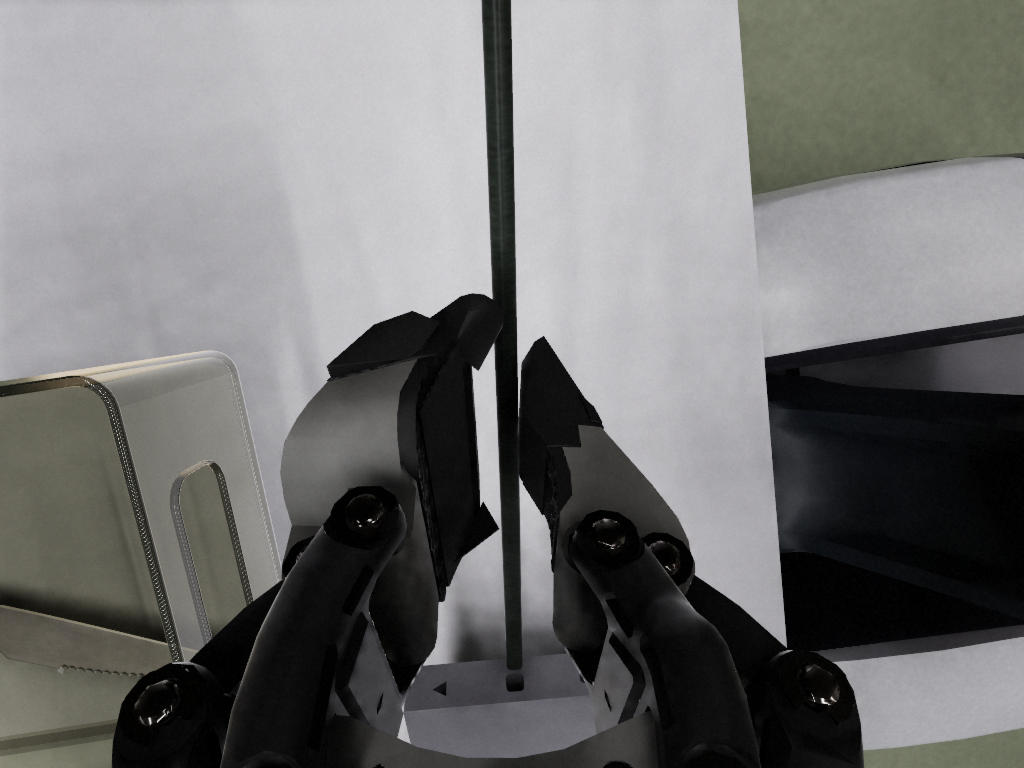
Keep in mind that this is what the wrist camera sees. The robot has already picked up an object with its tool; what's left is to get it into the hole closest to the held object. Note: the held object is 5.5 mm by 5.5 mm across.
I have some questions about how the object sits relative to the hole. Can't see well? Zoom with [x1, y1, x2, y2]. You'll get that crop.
[450, 600, 570, 720]
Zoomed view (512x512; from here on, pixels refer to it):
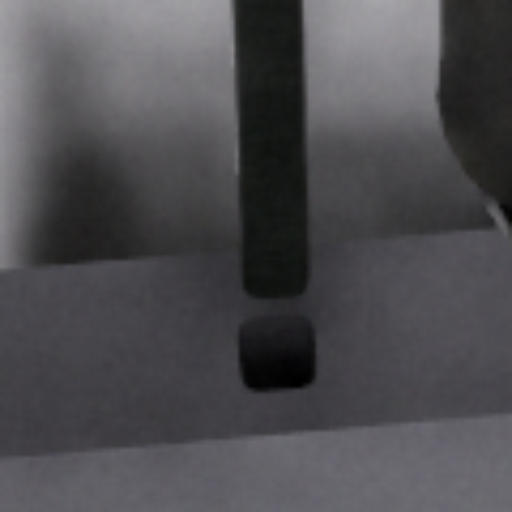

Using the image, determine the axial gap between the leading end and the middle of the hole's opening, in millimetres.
0.6

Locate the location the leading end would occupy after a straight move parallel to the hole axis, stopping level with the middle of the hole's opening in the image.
(275, 275)

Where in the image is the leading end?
(275, 271)

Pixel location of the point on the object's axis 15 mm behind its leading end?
(272, 174)

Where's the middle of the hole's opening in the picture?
(277, 352)

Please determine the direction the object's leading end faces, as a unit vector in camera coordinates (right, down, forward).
[0.02, 0.79, 0.61]

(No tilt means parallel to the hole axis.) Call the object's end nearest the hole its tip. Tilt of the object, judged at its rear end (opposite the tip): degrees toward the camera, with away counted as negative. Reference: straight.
5°

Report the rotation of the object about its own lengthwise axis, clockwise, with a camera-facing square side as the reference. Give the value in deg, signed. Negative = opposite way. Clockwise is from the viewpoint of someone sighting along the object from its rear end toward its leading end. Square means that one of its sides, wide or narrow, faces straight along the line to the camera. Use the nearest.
0

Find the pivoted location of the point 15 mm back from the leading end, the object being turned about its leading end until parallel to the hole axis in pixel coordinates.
(270, 158)

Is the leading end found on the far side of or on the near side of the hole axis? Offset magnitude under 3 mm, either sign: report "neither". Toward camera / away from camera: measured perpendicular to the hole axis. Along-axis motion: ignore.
Far side
